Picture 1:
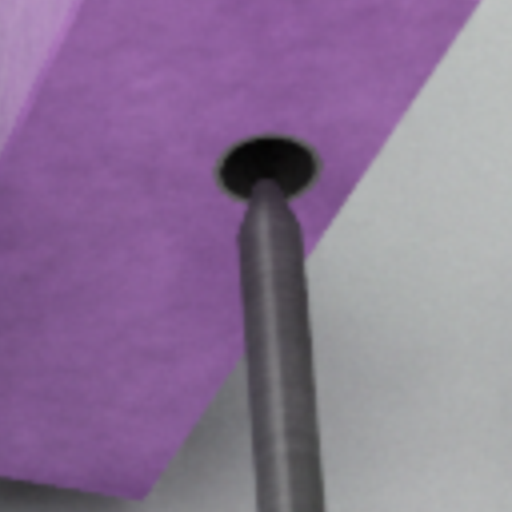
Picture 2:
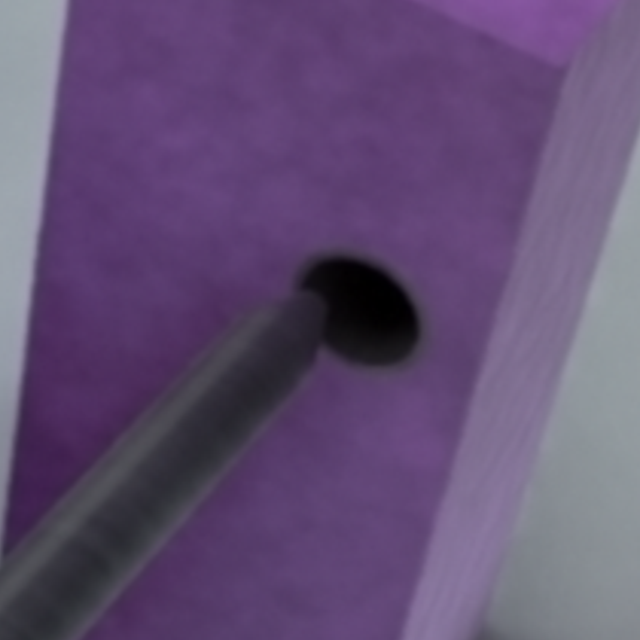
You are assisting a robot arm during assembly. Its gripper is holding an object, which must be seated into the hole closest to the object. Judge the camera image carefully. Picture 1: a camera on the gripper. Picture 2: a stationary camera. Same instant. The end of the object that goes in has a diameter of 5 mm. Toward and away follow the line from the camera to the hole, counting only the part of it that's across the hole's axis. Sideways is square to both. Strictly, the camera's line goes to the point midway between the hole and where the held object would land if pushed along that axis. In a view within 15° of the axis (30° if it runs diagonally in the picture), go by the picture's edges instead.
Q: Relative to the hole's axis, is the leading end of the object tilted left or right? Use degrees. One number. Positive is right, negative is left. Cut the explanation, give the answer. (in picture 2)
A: +2

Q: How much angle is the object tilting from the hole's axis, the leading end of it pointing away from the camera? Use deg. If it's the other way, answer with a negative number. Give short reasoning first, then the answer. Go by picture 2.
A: Leading end at [315, 302]
20 mm back along its center line: [134, 497]
If it were straight, that would be at [139, 516]
The difference has a component of 11.9 px toward the camera
At about 12.99 px/mm, that's 11.9 / 12.99 = 0.9 mm
Its rear end leans asin(0.9 / 20) = 3° that way, so its leading end points away from the camera
=> +3

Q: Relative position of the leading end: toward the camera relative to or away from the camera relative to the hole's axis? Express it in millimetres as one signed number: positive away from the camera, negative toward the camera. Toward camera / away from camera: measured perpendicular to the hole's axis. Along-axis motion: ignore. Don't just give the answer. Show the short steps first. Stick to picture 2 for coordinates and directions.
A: Picture 2: leading end at [315, 302], hole at [359, 312]
Picture 1: leading end at [265, 184], hole at [267, 170]
Let g be the gap along the axis, d the offset away from picture 2's camera, and s the offset to the right in picture 2
s ≈ -2.3 mm
In picture 2 it looks 1.1 mm out along the axis: 0.69 g + 0.72 d + 0.01 s = 1.1
In picture 1 it looks -0.2 mm across the axis (right is positive): -0.71 d + 0.71 s = -0.2
Solving: g = 3.7 mm, d = -2.0 mm
=> -2.0
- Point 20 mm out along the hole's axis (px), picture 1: [283, 388]
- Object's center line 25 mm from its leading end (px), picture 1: [286, 453]
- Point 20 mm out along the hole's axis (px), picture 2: [194, 520]
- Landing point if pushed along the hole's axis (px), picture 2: [343, 267]
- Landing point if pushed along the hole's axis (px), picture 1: [263, 144]
